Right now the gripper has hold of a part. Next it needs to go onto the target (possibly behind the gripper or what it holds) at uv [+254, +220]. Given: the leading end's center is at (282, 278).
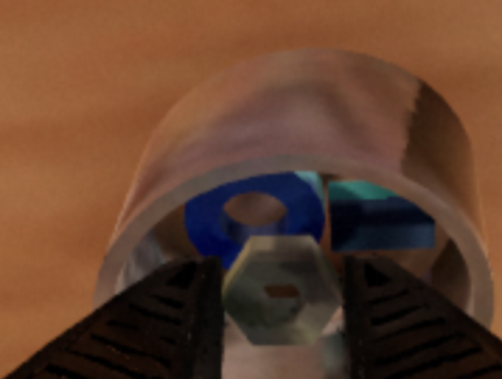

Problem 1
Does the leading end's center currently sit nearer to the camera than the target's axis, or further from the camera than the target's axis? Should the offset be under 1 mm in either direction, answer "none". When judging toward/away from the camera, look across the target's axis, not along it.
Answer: further
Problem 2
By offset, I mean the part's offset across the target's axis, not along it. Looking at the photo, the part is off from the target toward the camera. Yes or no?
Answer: No
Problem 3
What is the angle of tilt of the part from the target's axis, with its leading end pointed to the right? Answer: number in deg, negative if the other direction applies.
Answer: +2
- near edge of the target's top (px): (255, 162)
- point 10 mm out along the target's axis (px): (252, 277)
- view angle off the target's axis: 38 degrees
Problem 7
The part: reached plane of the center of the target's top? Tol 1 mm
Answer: no
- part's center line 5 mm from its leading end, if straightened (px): (282, 307)
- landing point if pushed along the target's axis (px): (283, 238)
